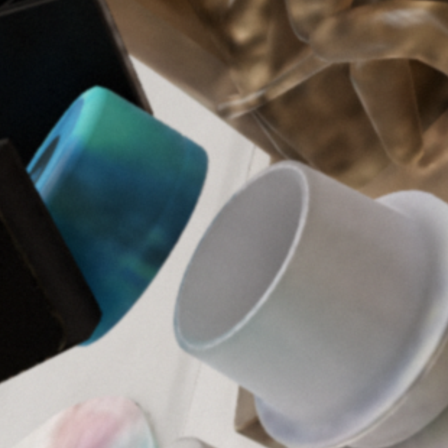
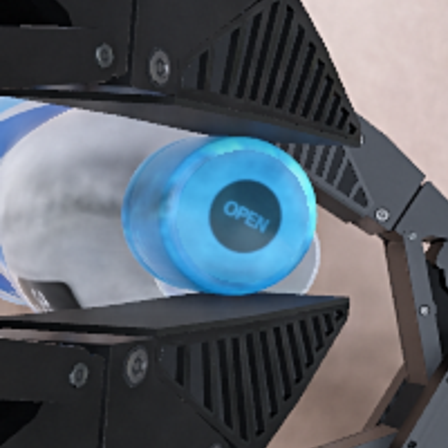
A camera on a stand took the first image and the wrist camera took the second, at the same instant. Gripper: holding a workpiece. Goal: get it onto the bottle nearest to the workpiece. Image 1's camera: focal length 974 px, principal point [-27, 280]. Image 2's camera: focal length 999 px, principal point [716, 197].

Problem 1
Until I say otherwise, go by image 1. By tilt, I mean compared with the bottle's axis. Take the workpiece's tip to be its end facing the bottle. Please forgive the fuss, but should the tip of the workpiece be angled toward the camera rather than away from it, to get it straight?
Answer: No
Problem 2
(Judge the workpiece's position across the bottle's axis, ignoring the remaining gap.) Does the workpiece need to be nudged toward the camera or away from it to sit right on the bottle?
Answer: Toward it
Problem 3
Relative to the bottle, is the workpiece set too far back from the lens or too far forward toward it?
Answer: Too far back from the lens, 19 mm.
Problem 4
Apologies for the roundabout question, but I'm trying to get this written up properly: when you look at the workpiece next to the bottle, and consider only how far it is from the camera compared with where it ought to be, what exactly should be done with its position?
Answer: Move it closer to the camera
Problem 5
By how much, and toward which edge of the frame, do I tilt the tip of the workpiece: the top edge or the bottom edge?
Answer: 3° toward the top edge
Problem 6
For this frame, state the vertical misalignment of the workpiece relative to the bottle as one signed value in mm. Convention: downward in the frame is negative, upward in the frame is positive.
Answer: -5 mm
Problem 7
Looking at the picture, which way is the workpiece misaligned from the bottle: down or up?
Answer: Down
